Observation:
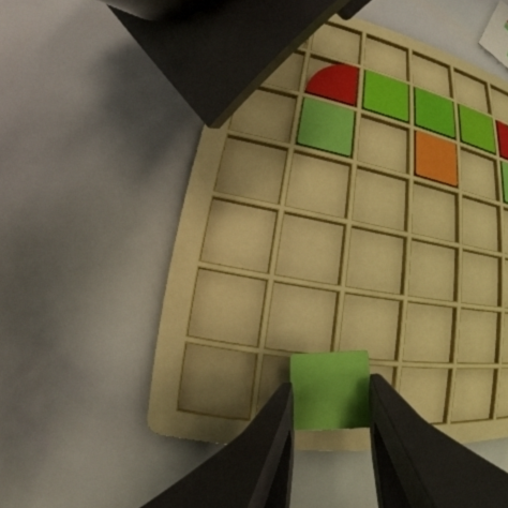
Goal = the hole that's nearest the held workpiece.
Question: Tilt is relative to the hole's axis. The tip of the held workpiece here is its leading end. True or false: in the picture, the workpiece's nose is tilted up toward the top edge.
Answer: False
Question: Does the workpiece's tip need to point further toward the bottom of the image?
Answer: No
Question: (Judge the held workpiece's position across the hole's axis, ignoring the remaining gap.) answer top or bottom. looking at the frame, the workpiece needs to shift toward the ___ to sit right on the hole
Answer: bottom
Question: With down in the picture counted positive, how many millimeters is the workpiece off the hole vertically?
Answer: -4.1 mm
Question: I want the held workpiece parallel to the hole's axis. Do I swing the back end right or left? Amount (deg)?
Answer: 22 degrees right
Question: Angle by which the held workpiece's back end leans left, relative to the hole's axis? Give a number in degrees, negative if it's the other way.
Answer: 22
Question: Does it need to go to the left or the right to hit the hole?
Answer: left
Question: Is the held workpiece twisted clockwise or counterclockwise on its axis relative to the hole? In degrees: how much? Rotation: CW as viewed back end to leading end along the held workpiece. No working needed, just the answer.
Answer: 7 degrees counterclockwise
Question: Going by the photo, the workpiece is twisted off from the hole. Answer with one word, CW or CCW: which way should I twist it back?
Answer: CW
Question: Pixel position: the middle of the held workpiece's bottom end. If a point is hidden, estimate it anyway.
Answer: x=330, y=391
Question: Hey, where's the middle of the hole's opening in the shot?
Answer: x=294, y=391
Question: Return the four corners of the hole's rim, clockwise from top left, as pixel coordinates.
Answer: x=264, y=354, x=331, y=362, x=323, y=425, x=256, y=420
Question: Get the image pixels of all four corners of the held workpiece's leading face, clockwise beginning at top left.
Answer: x=291, y=356, x=367, y=352, x=372, y=427, x=292, y=430
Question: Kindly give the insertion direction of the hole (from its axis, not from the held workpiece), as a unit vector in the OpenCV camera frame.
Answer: [-0.29, 0.26, 0.92]
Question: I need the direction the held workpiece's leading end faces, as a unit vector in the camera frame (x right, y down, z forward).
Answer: [0.10, 0.54, 0.83]
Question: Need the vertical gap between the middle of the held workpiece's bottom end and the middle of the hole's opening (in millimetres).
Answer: 26.7
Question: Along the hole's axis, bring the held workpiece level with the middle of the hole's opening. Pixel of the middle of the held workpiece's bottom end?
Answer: x=308, y=381
